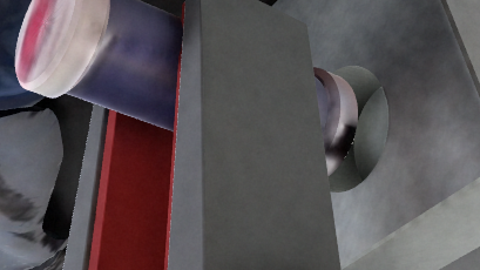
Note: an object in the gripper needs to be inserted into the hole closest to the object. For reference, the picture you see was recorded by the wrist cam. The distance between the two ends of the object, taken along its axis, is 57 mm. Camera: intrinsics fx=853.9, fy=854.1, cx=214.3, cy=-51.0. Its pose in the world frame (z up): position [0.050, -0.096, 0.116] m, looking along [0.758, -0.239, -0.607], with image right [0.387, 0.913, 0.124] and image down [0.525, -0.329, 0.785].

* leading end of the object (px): (318, 129)
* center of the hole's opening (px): (342, 128)
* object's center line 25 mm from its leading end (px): (211, 98)
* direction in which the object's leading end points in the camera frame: [0.81, 0.32, 0.49]
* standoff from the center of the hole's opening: 13 mm
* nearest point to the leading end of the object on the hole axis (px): (293, 119)
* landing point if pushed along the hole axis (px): (368, 138)
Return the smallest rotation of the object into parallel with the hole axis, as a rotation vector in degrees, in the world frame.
[-2, 3, 4]
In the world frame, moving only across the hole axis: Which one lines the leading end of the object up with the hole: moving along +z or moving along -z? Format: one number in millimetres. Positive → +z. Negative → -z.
-5
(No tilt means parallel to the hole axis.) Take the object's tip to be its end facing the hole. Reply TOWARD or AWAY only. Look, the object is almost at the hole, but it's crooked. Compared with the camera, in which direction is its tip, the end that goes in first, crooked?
AWAY
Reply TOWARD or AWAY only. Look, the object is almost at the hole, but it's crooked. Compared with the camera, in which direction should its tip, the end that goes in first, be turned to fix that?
TOWARD
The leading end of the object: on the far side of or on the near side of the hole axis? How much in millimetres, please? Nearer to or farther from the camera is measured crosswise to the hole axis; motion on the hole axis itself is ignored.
8 mm to the near side
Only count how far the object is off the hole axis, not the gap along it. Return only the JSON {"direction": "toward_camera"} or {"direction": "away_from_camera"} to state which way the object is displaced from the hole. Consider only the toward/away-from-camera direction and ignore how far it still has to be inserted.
{"direction": "toward_camera"}
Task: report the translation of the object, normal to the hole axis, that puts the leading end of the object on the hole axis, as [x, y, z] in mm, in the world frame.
[3.7, -5.3, -5.4]
